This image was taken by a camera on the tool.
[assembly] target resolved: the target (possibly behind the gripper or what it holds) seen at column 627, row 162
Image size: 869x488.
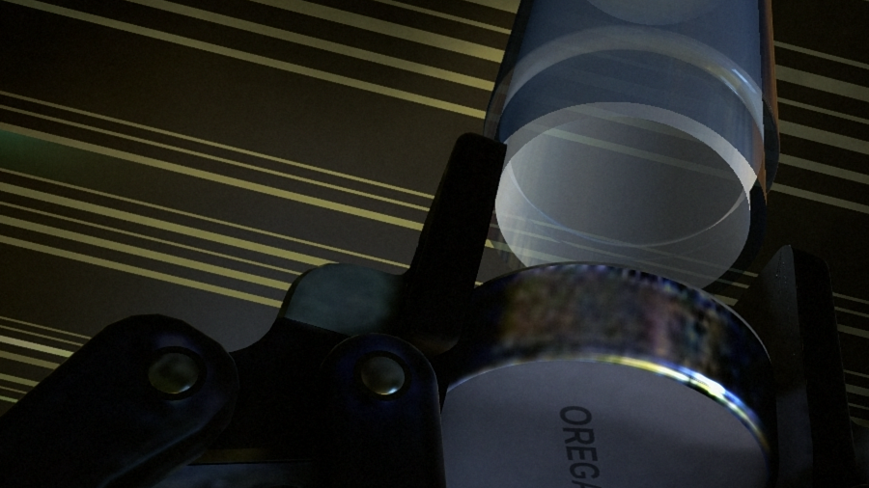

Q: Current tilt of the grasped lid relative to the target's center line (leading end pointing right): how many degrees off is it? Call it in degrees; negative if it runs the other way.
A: 0
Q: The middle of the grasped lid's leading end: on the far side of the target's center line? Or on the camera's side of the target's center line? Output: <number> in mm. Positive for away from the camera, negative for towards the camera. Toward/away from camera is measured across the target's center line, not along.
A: 11.5
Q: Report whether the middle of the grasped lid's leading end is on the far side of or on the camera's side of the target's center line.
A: Far side
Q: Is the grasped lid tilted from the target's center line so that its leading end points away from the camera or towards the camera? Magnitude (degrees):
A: Towards, 1 degree
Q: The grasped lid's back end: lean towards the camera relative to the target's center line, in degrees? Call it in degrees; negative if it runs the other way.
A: -1
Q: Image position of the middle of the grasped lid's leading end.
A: [600, 378]
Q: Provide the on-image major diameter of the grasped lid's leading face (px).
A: 343 px
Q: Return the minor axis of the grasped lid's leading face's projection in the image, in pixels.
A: 211 px
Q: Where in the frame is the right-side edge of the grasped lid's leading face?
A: [771, 400]
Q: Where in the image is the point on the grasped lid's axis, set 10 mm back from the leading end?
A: [592, 443]
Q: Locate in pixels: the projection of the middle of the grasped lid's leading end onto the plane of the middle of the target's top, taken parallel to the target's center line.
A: [619, 220]
